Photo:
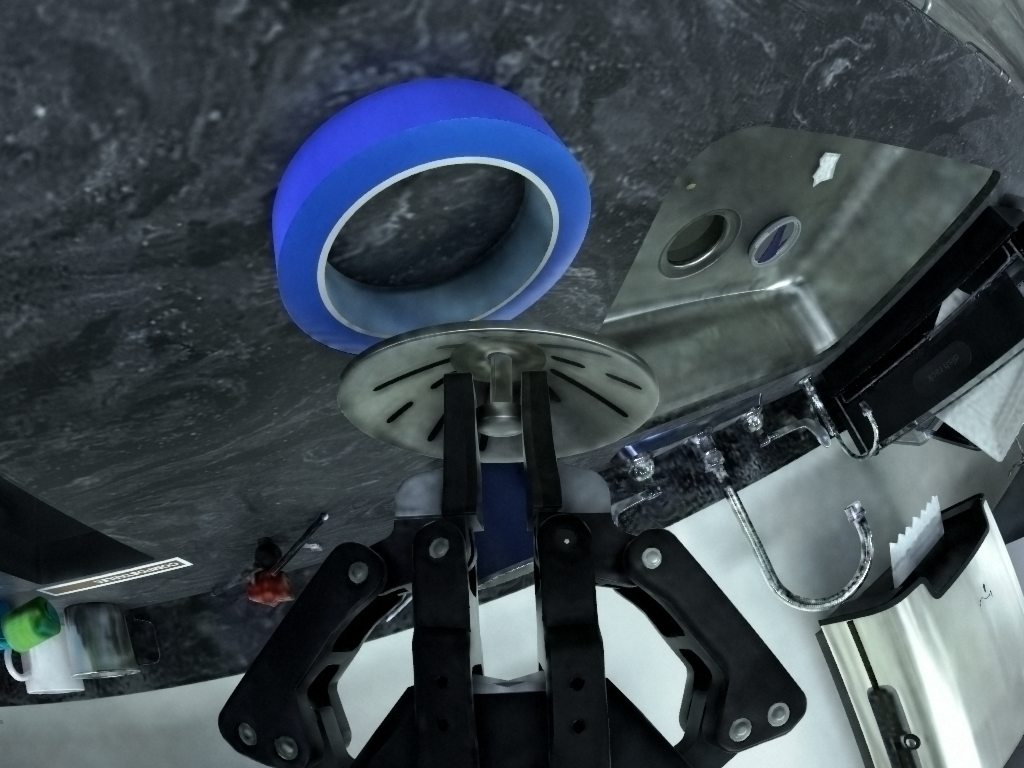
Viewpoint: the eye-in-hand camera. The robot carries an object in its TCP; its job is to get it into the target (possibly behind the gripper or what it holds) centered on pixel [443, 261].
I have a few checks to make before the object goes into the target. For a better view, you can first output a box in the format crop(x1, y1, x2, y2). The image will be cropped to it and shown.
crop(240, 0, 750, 510)
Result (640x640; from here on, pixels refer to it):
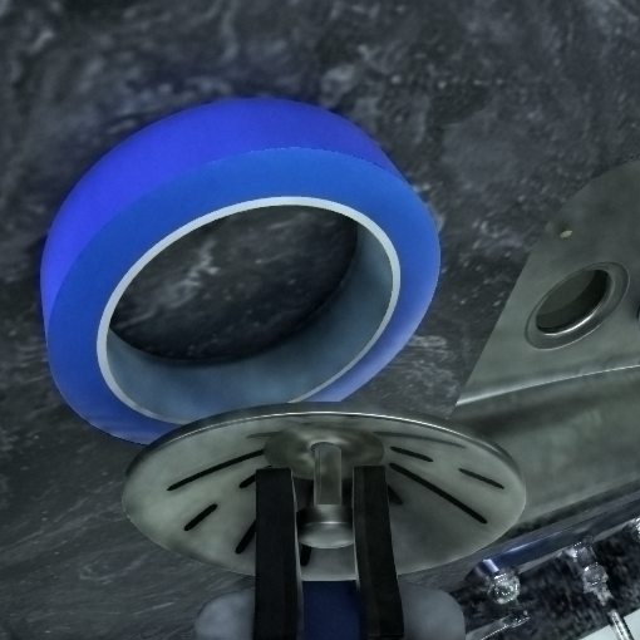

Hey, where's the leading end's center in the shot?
[323, 446]

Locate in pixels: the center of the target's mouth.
[255, 328]

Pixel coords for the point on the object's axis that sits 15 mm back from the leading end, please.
[323, 508]

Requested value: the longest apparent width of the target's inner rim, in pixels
301

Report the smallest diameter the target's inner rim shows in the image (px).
196

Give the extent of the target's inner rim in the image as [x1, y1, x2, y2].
[105, 204, 391, 421]

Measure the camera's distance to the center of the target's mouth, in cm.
16.3 cm

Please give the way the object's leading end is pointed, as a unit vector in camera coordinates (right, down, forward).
[-0.02, -0.90, 0.44]

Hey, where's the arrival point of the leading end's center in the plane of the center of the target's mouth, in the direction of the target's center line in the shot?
[269, 324]

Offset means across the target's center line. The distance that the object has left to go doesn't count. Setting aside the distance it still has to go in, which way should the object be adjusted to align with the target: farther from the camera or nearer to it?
Nearer

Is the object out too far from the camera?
Yes

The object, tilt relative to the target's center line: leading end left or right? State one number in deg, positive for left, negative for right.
-20.6
